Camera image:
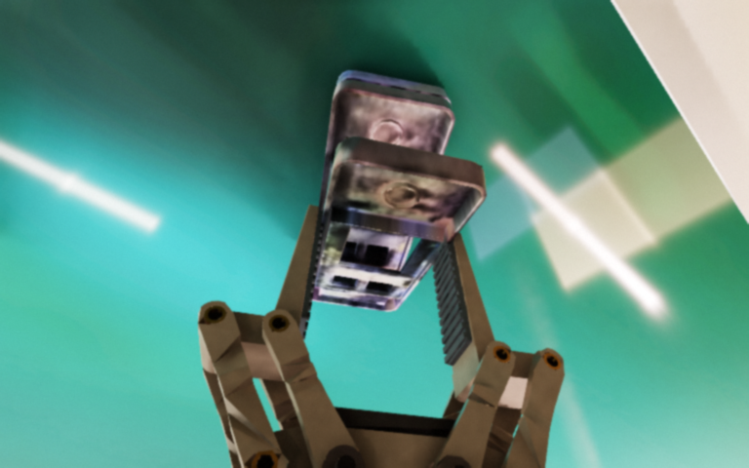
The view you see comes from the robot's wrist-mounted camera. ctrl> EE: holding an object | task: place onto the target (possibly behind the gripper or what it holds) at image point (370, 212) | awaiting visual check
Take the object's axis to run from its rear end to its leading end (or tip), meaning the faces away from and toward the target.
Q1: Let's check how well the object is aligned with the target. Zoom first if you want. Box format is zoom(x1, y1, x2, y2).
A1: zoom(160, 0, 590, 430)
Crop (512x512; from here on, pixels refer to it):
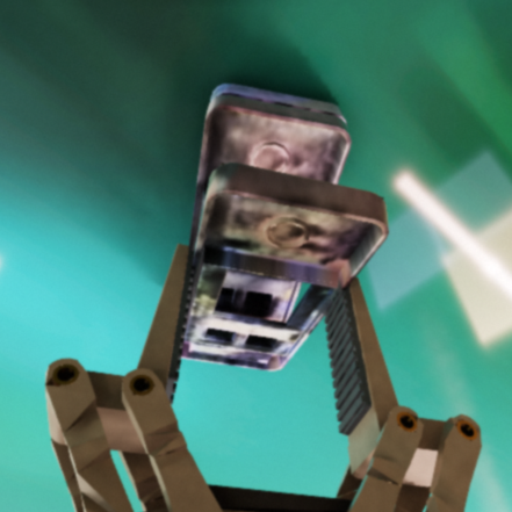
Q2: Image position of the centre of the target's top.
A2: (250, 253)
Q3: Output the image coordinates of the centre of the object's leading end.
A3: (257, 282)
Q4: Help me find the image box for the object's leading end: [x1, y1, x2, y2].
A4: [176, 155, 393, 351]
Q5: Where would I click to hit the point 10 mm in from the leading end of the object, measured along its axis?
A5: (255, 304)
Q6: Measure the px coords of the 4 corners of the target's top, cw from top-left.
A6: (206, 101), (358, 130), (278, 351), (176, 337)
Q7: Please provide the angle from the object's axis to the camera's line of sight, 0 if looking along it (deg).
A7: 59
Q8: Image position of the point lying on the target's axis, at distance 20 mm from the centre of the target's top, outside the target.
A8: (250, 282)
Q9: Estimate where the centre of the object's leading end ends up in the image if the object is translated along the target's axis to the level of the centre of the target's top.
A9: (257, 246)
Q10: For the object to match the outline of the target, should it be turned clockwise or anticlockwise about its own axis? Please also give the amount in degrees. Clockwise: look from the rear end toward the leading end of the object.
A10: 2 degrees anticlockwise
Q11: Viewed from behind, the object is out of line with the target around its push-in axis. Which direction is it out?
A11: Clockwise
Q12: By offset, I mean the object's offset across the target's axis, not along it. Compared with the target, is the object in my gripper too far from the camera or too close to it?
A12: It's too close to the camera.
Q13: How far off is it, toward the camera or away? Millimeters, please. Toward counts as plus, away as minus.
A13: +3.8 mm
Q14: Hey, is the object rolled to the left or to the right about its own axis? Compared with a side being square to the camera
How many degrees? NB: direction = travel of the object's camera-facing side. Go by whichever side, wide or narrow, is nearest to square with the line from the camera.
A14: 11 degrees right
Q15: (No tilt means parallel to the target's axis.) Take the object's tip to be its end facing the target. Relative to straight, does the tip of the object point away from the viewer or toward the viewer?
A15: toward
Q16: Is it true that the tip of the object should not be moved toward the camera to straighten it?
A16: Yes
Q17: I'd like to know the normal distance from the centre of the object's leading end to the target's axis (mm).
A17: 4.8
